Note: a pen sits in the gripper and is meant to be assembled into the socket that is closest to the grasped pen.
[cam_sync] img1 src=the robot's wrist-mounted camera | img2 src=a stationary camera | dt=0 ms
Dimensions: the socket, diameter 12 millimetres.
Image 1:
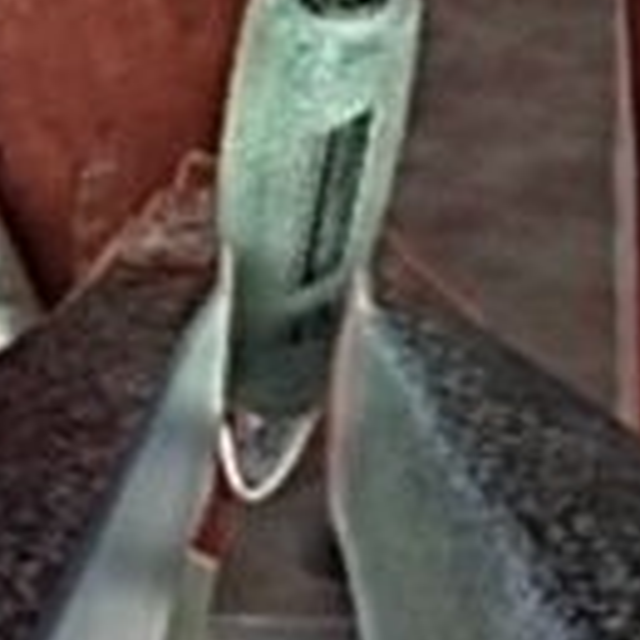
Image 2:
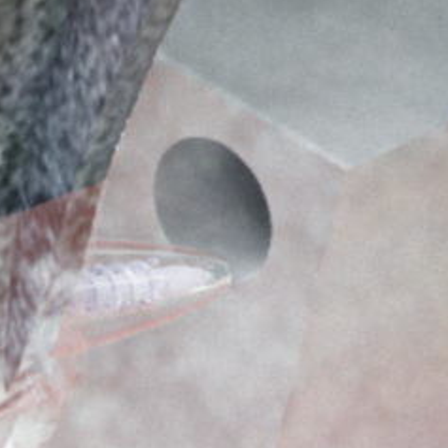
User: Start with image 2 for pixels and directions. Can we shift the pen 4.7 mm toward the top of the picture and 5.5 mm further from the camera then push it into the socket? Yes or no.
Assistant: No. Tilt the pen's tail end 16 deg toward the bottom of the picture and 8 deg nearer to the camera, pivoting on its leading end. Then make that move, and slide it straight in.
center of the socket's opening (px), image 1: (350,525)
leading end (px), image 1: (250,484)
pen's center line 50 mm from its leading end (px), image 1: (326,57)
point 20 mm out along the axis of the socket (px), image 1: (311,370)
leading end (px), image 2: (222,274)
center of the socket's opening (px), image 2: (211,210)
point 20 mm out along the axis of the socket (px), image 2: (28,298)
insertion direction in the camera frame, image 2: [0.76, -0.37, 0.54]
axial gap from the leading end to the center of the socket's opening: 6.9 mm
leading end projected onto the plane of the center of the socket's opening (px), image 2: (284,243)
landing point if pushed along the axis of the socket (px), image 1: (266,534)
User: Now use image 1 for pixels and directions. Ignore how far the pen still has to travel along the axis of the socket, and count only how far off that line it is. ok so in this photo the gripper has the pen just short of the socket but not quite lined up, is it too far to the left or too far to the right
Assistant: too far to the left
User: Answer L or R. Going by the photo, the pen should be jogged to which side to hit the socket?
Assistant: R
